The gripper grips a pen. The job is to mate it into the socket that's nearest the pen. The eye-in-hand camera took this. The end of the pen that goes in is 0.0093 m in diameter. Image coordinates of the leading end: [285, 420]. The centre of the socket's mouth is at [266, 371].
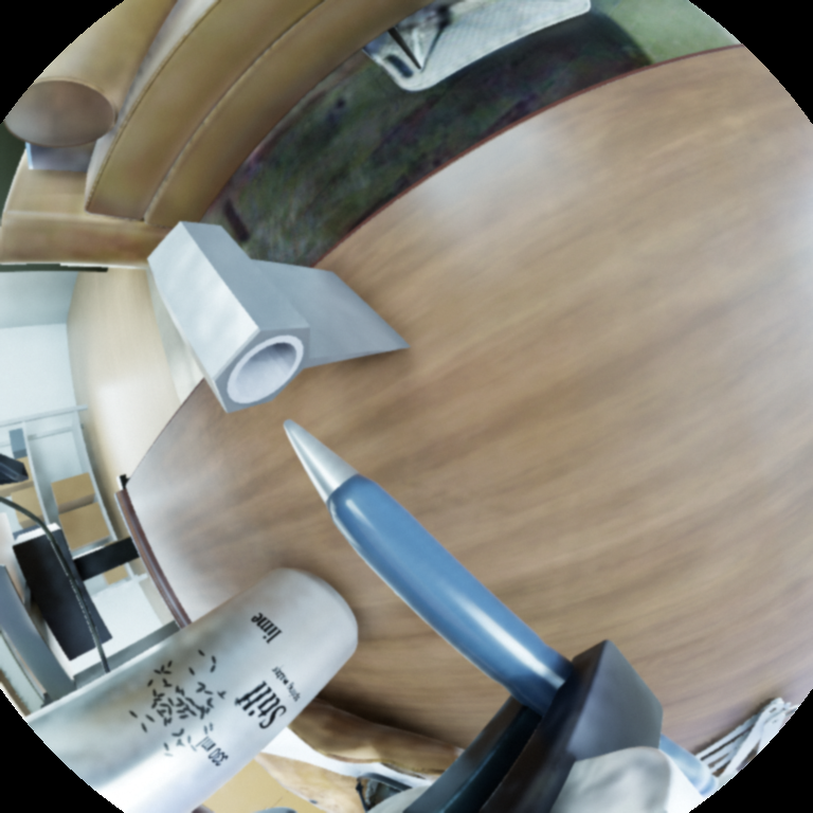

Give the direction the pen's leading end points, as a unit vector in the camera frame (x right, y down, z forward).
[-0.69, -0.68, 0.26]
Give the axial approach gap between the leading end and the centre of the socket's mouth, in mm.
9.4
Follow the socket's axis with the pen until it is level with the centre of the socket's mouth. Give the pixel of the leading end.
[256, 381]
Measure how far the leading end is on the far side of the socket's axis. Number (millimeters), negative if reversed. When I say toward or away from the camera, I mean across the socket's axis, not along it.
0.7
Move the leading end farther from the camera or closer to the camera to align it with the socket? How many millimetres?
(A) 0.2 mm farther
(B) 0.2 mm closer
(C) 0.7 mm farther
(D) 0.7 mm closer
D
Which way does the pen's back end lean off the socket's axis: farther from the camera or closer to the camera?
Closer
